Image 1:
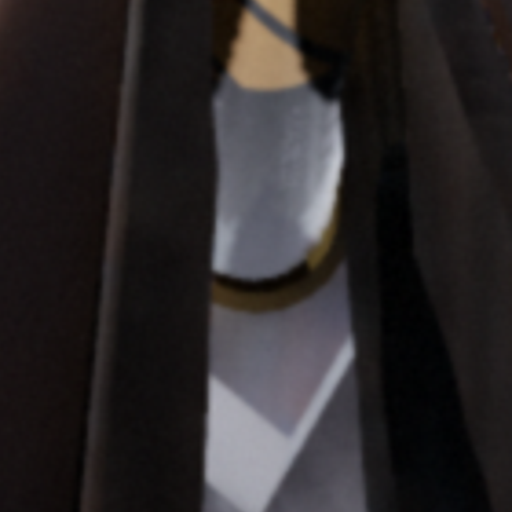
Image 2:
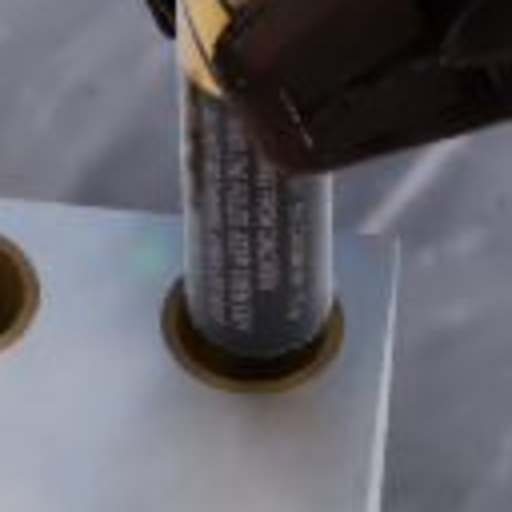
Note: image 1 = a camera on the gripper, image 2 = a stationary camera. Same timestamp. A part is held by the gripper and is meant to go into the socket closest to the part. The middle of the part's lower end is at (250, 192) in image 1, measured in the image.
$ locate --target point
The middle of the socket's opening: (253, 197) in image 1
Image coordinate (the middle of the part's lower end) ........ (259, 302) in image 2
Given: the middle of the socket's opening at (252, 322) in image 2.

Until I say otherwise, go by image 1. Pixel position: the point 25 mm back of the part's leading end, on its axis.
(260, 27)
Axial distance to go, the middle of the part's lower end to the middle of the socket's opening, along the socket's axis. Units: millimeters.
2.4 mm
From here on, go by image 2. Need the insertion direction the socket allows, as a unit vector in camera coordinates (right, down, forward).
[-0.03, 0.63, 0.78]
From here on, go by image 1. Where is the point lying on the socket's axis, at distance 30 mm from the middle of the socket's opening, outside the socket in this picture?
(276, 36)
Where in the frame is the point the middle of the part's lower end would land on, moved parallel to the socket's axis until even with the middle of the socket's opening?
(248, 202)
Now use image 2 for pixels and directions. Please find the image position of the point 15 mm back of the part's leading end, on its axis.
(256, 177)
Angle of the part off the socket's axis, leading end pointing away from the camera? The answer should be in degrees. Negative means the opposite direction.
3
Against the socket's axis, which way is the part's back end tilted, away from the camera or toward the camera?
Toward
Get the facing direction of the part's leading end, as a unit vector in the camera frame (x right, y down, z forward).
[0.03, 0.59, 0.81]
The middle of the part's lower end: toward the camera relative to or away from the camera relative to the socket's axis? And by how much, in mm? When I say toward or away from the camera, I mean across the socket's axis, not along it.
Toward, 0.1 mm
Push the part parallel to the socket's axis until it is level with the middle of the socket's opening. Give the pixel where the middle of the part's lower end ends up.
(258, 323)
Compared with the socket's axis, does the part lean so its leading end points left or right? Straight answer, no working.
Right
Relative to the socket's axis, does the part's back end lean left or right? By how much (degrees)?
Left, 3 degrees
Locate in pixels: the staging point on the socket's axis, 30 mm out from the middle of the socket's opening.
(267, 52)
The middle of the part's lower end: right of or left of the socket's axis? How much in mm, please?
Right, 0.4 mm
